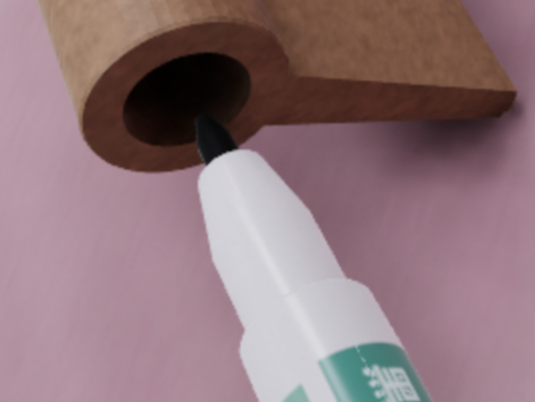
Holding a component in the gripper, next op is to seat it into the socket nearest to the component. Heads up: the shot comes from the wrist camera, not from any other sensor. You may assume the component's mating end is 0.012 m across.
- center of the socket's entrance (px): x=187, y=101
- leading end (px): x=202, y=118
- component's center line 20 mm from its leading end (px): x=266, y=245
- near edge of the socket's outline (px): x=170, y=60
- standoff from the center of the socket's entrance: 2 mm
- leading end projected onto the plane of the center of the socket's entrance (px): x=197, y=104
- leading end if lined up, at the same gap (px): x=193, y=114
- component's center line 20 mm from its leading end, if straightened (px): x=257, y=250

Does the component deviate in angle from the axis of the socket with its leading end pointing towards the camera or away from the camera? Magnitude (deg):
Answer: away, 1 degree

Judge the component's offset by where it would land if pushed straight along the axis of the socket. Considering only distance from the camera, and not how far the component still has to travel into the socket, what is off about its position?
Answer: It is too far from the camera

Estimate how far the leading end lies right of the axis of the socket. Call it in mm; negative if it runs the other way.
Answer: 1
